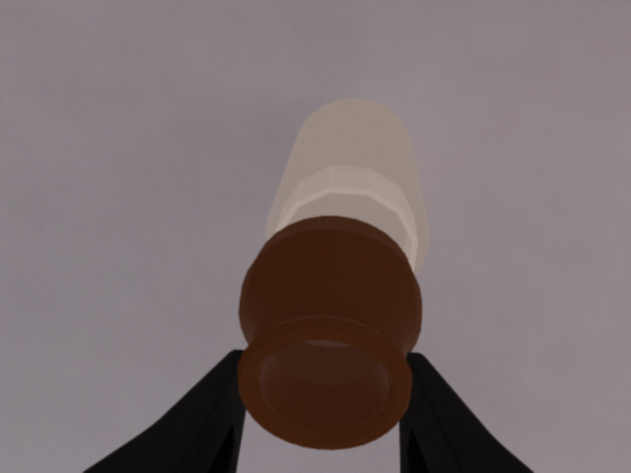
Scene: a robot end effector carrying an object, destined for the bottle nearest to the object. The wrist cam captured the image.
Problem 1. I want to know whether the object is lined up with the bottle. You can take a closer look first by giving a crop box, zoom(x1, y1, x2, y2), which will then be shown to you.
zoom(180, 100, 520, 440)
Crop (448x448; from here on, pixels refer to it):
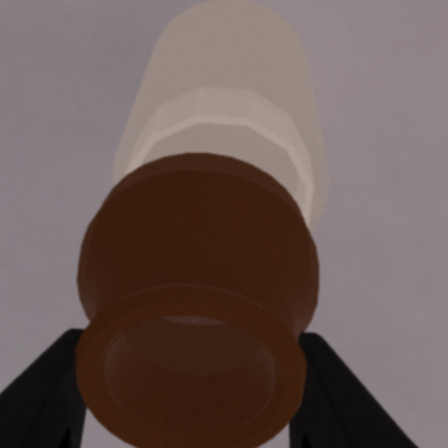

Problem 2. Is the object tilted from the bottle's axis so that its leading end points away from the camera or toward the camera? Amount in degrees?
Toward, 1 degree

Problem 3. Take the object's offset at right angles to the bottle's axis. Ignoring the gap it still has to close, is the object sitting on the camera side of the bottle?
No

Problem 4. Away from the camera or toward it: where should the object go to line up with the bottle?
Toward it
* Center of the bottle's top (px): (217, 201)
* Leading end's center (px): (200, 245)
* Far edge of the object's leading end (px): (193, 325)
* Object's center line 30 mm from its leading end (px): (190, 367)
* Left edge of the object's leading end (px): (94, 236)
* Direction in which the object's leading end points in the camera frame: [0.08, -0.51, 0.86]
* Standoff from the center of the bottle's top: 0.0049 m
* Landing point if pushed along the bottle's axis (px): (201, 230)
